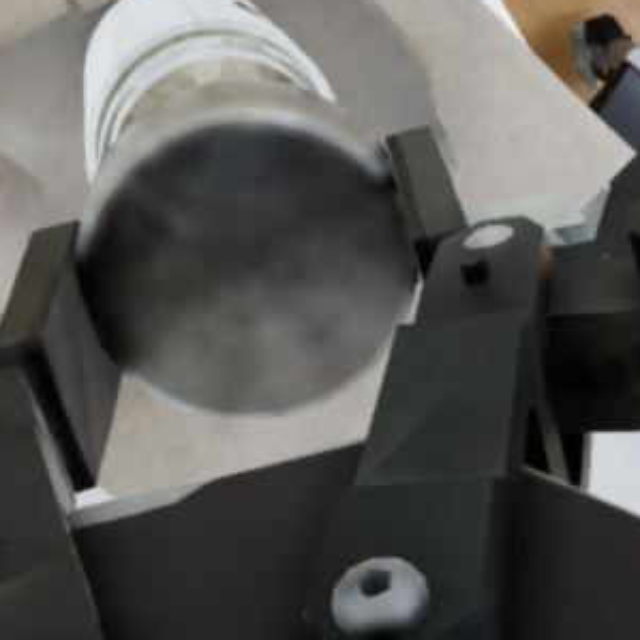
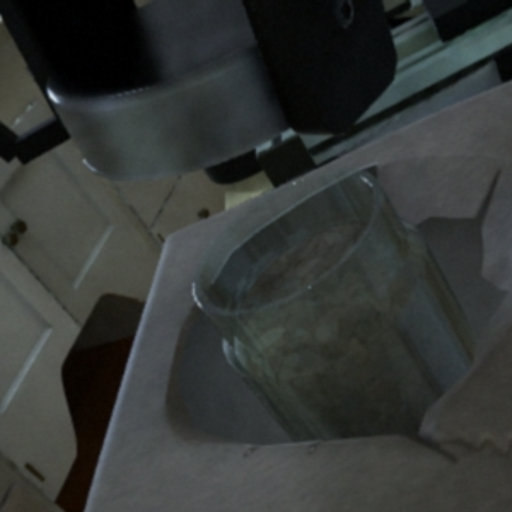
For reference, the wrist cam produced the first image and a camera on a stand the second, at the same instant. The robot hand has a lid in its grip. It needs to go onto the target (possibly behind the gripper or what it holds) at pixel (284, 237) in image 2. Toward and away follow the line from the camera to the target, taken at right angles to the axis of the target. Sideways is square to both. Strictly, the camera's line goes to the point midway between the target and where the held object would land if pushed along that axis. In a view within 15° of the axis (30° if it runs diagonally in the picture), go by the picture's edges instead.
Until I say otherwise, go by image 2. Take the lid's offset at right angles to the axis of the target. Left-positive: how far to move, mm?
2.5 mm

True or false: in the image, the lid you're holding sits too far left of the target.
False

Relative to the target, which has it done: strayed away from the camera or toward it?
away

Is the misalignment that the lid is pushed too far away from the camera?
Yes

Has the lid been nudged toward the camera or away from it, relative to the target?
Away from it

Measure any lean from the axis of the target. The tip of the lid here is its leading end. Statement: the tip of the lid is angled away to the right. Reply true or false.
false

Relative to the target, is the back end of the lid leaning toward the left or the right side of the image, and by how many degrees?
Toward the right side, 9 degrees

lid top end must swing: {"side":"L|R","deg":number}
{"side":"L","deg":9}
